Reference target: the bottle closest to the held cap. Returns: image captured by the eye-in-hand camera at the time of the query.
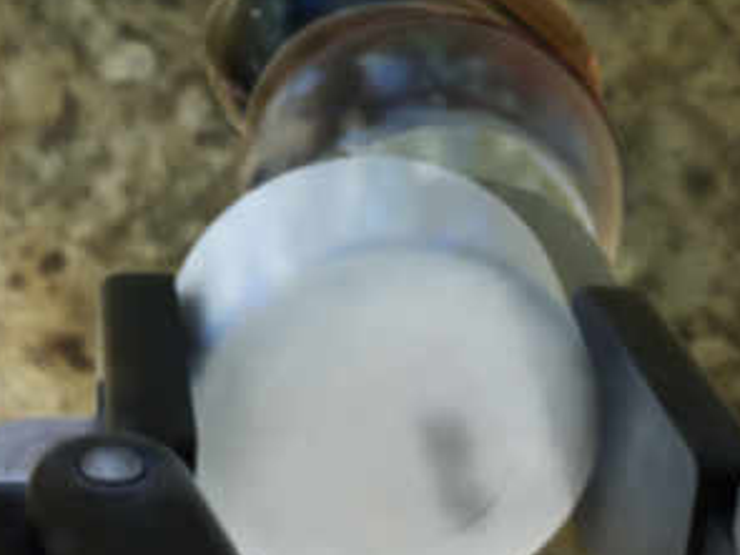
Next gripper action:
Tilt the held cap's tail end 4° to the left, pivoting on its leading end. Shift the held cap 0.010 m to the right and 0.008 m away from the viewer. Then push it straight on.

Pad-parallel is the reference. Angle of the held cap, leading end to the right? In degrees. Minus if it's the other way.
1

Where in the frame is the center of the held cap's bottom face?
(362, 341)

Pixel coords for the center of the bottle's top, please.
(458, 324)

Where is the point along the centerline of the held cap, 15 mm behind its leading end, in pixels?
(382, 414)

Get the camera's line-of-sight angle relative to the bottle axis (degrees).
28°

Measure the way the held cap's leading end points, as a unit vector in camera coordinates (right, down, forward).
[0.03, -0.31, 0.95]

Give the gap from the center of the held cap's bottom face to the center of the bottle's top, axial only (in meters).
0.016 m

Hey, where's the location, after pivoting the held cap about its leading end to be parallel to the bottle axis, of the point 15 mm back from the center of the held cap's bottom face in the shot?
(371, 416)

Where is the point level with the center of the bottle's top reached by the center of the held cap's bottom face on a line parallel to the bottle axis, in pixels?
(354, 275)
